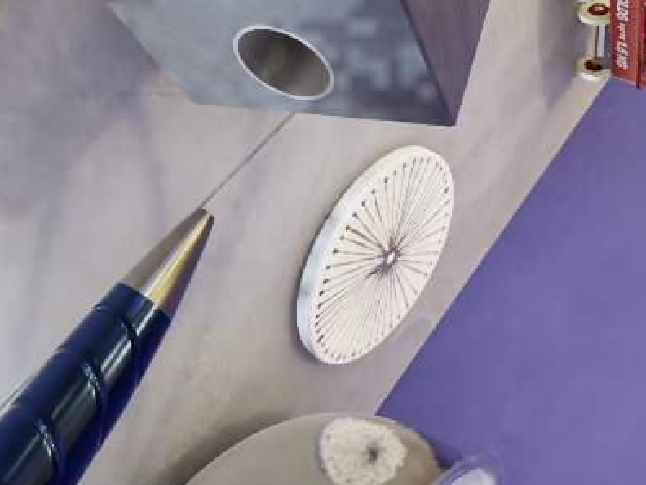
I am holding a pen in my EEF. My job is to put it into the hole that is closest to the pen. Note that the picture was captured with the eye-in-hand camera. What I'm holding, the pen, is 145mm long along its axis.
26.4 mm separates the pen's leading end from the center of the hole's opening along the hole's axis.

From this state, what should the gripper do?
Tilt the pen's rear end 8° right and 6° farther from the camera, pivoting on its leading end. Then slide it straight in.

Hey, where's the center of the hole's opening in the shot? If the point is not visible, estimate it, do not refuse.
[282, 64]

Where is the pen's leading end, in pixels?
[206, 214]

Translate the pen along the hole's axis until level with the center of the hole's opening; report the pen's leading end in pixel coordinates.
[279, 69]

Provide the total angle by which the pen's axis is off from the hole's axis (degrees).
10
